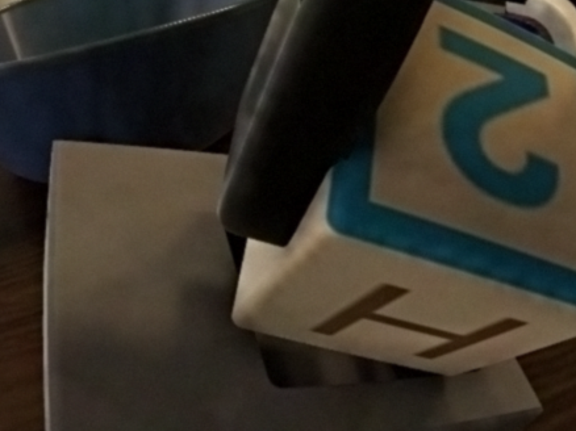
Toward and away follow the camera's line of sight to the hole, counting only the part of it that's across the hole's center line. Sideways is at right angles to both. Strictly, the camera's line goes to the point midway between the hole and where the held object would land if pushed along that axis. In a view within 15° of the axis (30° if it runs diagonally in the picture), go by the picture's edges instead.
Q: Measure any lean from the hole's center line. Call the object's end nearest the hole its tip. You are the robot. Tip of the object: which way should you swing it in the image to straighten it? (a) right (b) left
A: a

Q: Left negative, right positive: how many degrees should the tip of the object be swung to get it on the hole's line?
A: 11.6°

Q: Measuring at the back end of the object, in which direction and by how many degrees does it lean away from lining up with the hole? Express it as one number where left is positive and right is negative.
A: -11.6°

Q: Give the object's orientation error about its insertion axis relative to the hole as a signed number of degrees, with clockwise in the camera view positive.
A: 17.2°

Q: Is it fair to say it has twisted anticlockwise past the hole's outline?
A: No

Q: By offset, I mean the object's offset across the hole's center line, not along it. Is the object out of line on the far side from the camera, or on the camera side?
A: On the camera side, 1.1 mm.

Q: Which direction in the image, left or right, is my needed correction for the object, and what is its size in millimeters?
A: Right, 1.1 mm

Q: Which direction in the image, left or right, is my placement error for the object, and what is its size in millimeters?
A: Left, 1.1 mm

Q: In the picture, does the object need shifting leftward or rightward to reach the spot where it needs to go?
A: It needs shifting rightward.

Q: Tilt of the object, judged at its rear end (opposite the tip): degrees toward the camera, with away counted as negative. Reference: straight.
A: 23.5°
